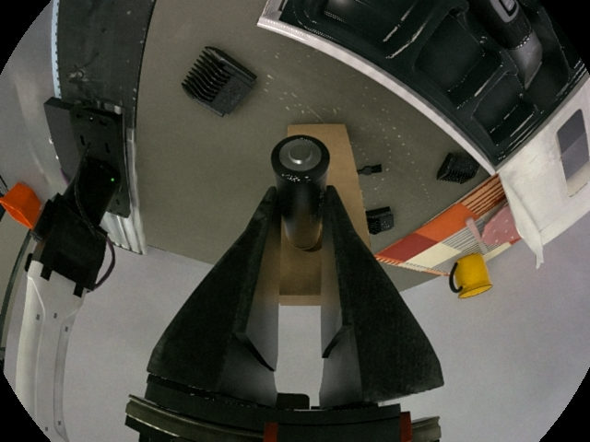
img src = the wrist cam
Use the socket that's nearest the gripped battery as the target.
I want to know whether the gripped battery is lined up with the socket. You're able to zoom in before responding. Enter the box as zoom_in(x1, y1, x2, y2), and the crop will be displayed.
zoom_in(230, 120, 400, 290)
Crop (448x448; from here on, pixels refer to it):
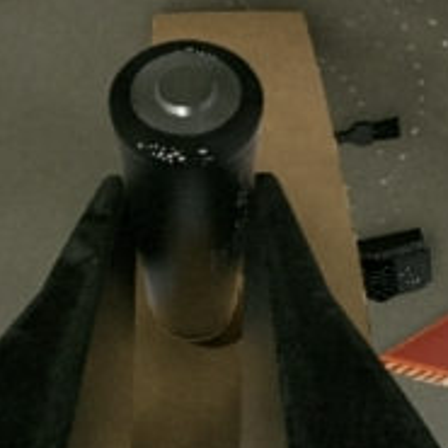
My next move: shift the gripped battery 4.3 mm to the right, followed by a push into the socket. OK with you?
Not yet. Swing the gripped battery's tail end 10° away from the viewer, pivoting on its leading end. Then make that move, and guide it straight in.
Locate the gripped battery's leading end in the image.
(193, 300)
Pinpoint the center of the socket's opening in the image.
(213, 306)
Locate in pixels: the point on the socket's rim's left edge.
(166, 308)
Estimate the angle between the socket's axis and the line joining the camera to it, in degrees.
30°
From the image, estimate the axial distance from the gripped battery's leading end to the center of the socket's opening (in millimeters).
2.3 mm
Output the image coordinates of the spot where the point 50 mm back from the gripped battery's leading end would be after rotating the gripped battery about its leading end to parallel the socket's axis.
(177, 124)
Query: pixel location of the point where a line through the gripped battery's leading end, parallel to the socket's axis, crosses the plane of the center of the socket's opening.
(193, 306)
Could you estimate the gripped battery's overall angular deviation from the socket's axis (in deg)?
10°
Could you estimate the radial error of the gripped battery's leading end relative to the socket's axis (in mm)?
4.3 mm
